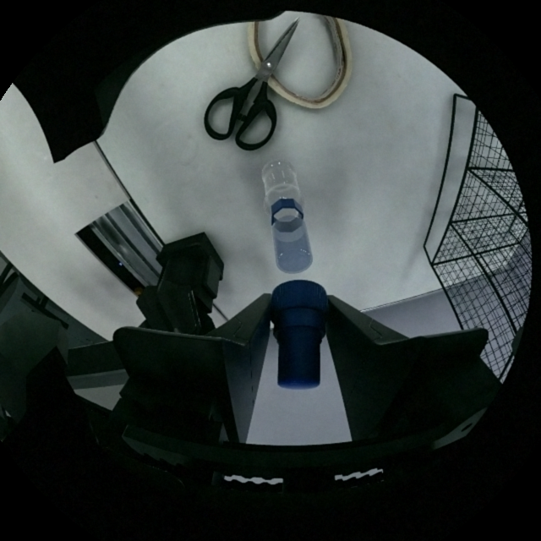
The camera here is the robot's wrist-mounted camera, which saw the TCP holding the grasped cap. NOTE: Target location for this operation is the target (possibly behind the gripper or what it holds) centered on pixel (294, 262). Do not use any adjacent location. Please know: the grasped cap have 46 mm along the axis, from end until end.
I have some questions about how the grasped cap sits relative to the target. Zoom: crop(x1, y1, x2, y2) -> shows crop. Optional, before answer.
crop(220, 210, 410, 400)
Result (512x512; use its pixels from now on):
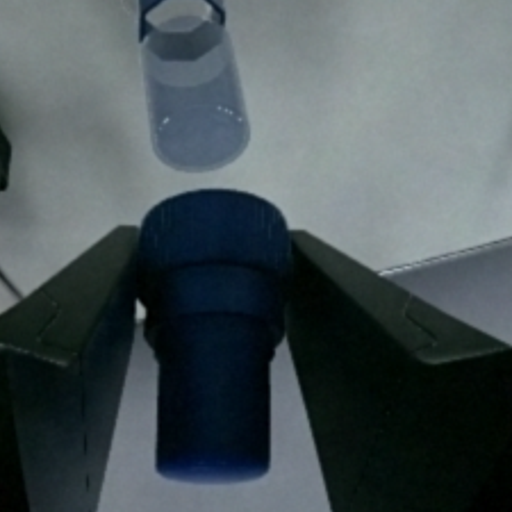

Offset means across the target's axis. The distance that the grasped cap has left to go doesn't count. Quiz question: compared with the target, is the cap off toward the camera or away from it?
Away from it

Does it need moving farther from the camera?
No.

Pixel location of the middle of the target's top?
(201, 141)

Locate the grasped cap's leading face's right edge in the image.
(287, 228)

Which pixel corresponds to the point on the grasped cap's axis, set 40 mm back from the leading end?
(213, 445)

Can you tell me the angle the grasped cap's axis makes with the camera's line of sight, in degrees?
56.2°

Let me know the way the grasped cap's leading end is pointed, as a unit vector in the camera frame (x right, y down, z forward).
[0.07, -0.76, 0.65]

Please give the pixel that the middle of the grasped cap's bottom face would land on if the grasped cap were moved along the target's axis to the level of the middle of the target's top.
(202, 156)

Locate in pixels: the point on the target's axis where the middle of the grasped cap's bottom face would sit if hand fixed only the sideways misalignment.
(213, 219)
